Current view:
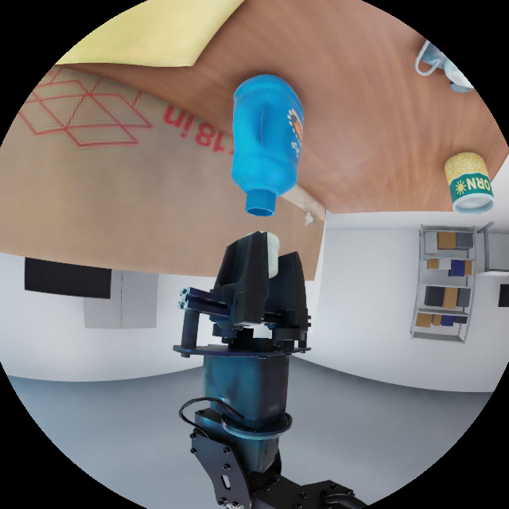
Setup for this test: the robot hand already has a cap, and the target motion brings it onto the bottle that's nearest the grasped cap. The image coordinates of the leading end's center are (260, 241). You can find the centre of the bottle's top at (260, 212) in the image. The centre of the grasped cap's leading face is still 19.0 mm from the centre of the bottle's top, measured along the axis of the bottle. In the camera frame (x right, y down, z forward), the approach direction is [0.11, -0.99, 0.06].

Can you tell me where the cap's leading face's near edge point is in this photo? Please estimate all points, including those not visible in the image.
(260, 230)

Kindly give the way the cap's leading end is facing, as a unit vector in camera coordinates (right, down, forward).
[-0.02, -0.87, 0.49]

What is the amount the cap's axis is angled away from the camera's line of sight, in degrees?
57°

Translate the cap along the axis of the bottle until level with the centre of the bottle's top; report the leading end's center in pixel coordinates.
(263, 214)

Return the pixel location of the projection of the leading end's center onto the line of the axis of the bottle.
(256, 240)

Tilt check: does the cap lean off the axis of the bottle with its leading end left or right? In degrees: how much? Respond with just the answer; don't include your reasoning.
Left, 7°

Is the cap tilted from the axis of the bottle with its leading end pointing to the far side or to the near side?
Far side

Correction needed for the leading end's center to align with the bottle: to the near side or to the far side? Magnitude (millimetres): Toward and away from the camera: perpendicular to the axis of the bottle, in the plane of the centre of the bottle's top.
Unclear from this view: probably between 13.0 mm to the near side and 3.0 mm to the near side. A closer look or another angle would help.
